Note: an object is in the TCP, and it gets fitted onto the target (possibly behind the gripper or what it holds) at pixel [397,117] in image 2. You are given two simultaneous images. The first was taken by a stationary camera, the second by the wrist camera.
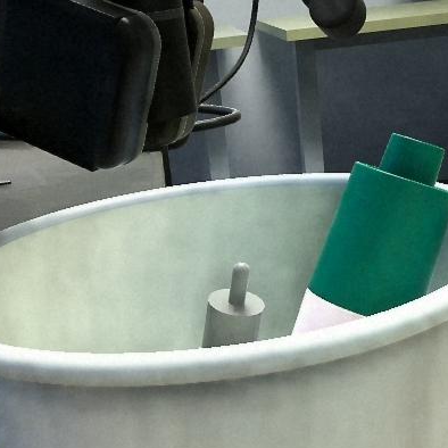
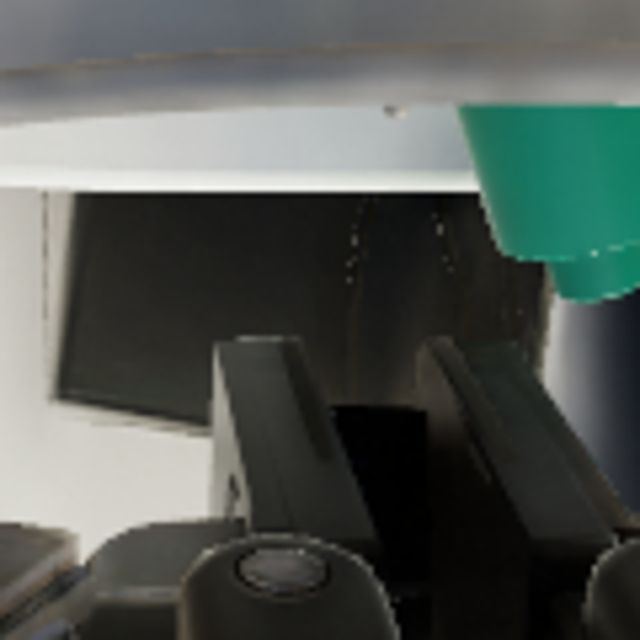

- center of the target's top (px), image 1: (240, 263)
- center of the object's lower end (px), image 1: (155, 115)
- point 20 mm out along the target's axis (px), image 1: (226, 133)
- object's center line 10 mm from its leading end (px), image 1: (144, 43)
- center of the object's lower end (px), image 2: (357, 408)
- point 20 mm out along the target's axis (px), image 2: (404, 358)
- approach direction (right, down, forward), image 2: [-0.02, -1.00, 0.02]
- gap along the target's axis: 24 mm
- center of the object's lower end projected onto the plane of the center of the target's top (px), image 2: (350, 109)
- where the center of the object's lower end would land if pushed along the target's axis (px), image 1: (176, 272)

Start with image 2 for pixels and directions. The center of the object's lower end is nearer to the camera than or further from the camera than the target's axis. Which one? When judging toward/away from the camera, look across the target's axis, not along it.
nearer

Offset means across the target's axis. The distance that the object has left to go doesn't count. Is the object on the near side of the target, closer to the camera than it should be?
Yes

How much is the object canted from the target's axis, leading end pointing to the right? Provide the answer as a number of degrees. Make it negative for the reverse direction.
1

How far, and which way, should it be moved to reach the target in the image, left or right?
4 mm right

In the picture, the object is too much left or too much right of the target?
Too much left

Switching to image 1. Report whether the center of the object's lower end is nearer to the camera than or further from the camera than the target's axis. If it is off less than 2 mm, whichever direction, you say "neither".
neither
